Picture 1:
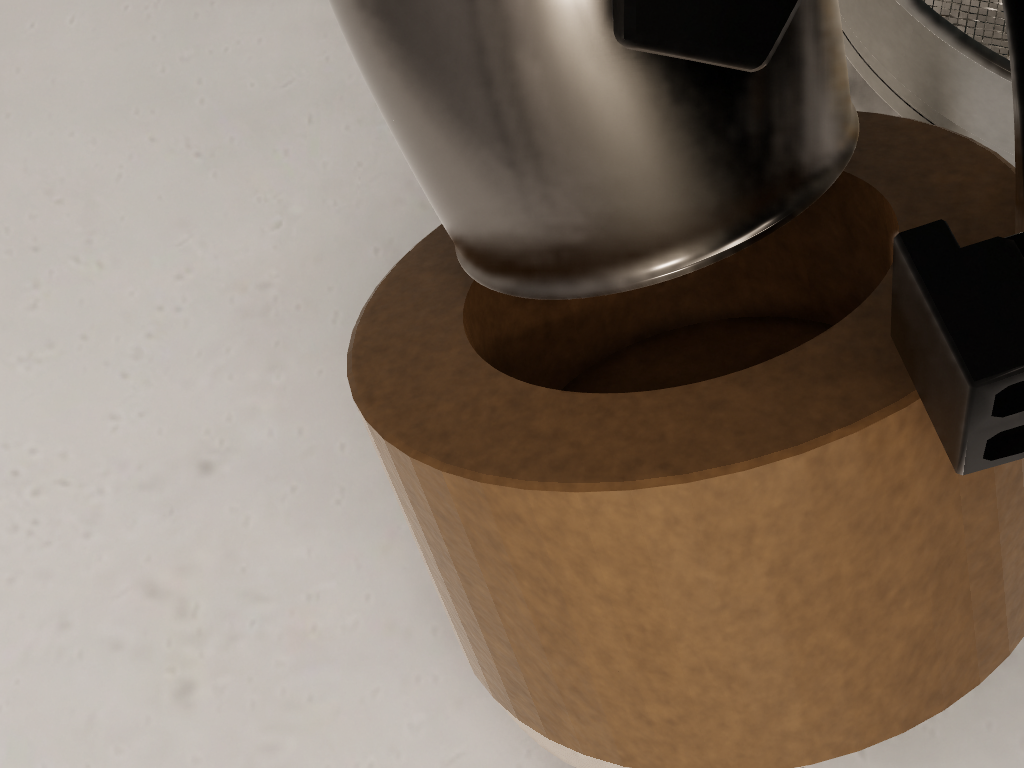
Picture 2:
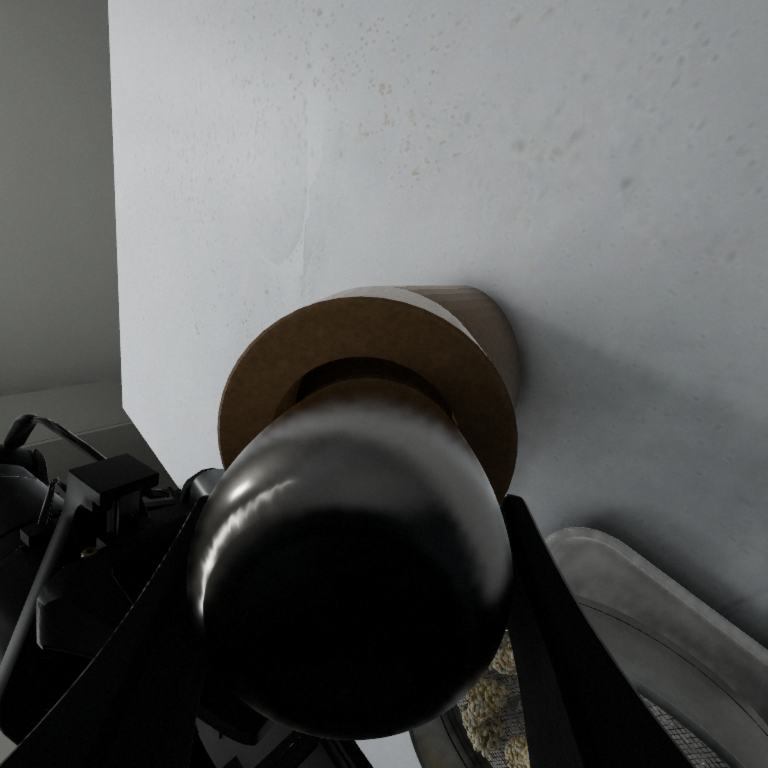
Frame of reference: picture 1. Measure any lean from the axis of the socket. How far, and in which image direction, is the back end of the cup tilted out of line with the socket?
5° to the left
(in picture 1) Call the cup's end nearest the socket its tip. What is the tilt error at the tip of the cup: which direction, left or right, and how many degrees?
Right, 5°
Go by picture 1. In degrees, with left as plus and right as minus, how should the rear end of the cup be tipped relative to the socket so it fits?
-5°
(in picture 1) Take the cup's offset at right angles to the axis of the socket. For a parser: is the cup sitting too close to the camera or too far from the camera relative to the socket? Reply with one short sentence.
It is too far from the camera.
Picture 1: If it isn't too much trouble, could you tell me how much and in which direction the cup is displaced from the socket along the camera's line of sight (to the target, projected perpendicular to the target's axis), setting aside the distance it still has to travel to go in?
3.8 mm away from the camera
